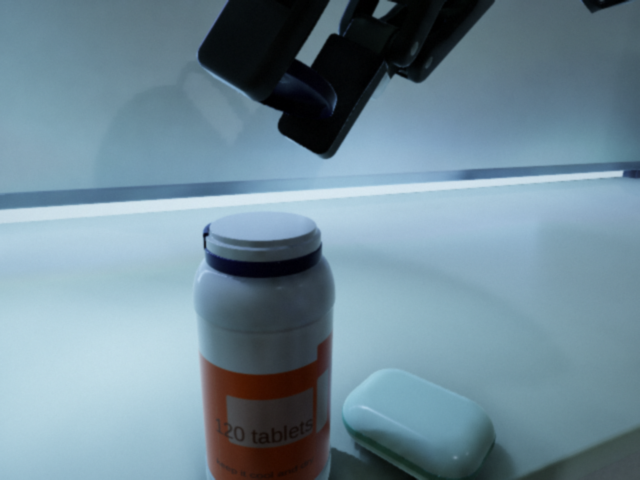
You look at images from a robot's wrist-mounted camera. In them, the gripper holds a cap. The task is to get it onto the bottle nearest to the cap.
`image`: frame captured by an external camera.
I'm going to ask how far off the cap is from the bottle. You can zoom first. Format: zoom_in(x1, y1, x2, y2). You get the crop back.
zoom_in(130, 0, 460, 330)
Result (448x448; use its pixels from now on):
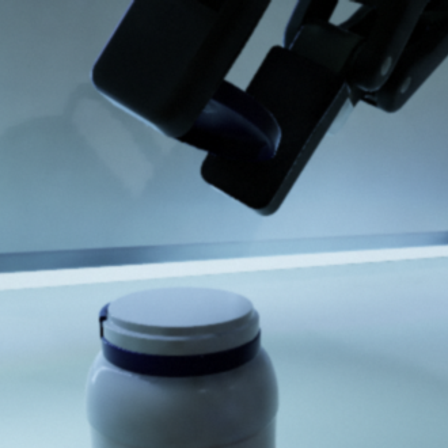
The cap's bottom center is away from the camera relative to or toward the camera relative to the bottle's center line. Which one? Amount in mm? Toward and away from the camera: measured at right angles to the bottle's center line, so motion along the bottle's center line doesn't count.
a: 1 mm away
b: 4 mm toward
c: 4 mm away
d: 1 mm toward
b
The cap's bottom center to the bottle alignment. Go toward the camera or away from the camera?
Away
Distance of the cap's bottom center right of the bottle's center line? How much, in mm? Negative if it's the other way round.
2
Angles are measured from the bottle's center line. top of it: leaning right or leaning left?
right
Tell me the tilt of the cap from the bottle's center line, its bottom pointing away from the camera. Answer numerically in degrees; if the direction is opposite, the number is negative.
-17
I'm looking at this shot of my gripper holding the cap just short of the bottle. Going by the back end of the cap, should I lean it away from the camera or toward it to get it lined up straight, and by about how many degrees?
Toward the camera, 17°
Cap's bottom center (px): (188, 121)
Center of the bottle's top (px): (181, 303)
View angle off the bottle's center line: 74°
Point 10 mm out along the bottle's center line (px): (180, 263)
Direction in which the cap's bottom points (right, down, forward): [-0.34, 0.94, -0.02]
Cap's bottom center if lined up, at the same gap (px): (178, 121)
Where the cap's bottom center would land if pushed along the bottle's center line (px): (190, 308)
